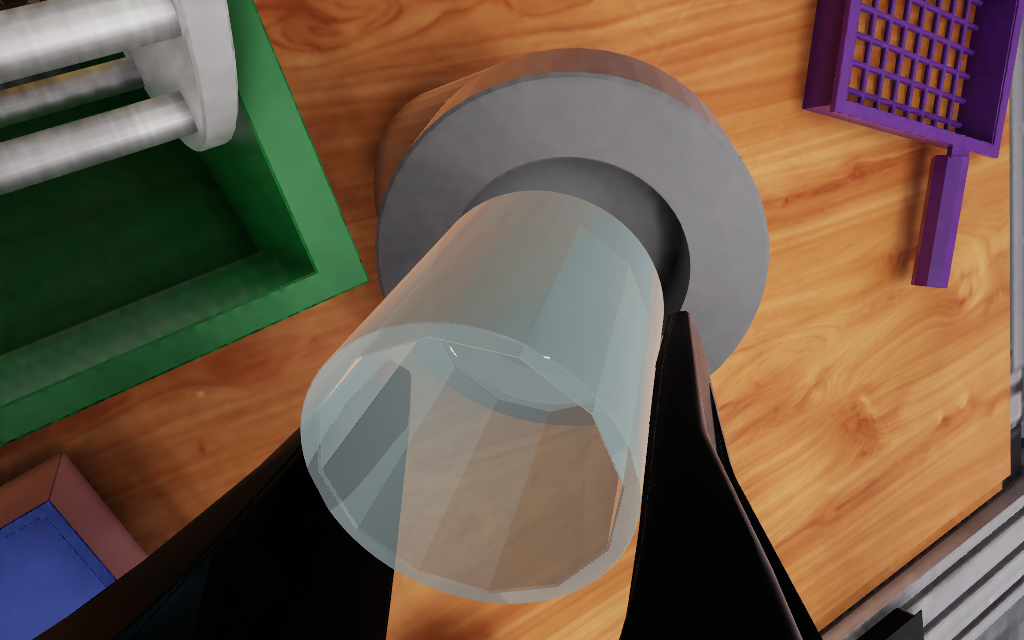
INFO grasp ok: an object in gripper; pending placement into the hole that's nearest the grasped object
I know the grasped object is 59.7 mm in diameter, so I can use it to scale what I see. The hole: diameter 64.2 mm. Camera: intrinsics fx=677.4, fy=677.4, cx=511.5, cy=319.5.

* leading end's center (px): (542, 305)
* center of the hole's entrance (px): (566, 275)
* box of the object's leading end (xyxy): [430, 190, 663, 404]
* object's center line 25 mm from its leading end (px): (518, 356)
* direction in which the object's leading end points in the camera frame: [0.25, -0.46, 0.85]
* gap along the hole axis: 0.0128 m
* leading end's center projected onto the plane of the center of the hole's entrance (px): (545, 281)
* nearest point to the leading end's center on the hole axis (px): (564, 299)

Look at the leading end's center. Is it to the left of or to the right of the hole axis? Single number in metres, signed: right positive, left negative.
-0.0053

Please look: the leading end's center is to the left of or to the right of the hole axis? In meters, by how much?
0.0053 m left

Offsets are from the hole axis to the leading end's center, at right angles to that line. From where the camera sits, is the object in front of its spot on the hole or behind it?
behind

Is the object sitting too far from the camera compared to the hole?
Yes

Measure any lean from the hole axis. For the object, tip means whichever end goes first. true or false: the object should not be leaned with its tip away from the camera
true

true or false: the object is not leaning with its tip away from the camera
false
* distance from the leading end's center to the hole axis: 0.0058 m
